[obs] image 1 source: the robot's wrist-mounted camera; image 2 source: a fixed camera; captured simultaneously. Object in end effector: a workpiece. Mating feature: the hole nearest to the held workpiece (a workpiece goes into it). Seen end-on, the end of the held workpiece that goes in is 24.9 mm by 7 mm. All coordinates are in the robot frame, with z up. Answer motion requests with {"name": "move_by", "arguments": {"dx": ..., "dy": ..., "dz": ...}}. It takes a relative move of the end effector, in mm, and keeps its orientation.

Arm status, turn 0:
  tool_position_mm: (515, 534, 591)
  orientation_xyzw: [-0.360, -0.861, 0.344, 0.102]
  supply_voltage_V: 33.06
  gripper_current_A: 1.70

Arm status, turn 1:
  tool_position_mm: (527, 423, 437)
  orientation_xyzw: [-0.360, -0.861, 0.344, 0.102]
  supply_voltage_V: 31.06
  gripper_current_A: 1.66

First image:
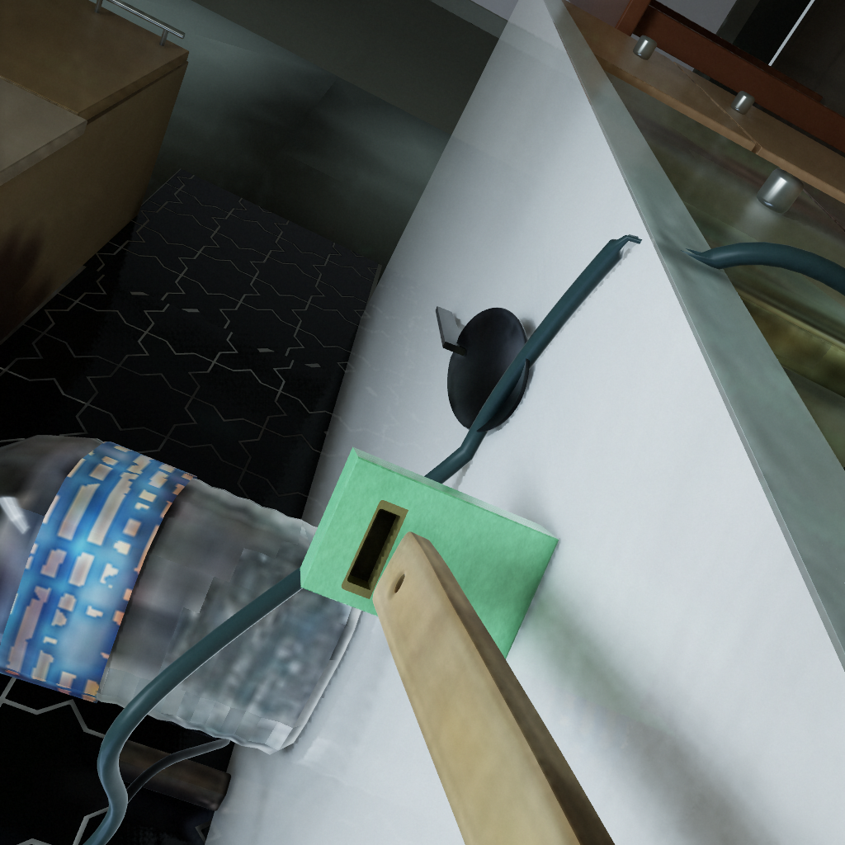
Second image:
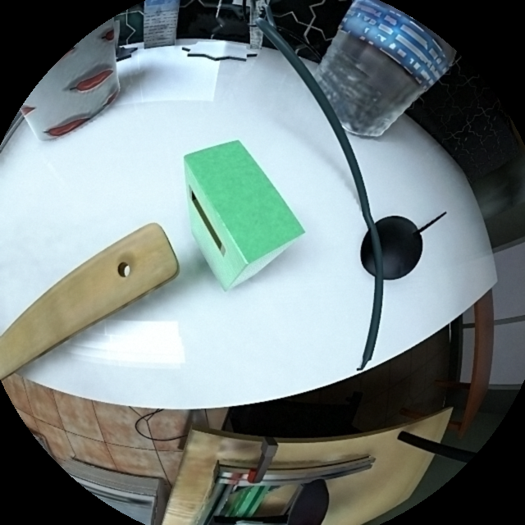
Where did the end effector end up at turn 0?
(515, 534, 591)
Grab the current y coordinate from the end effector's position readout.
423 mm
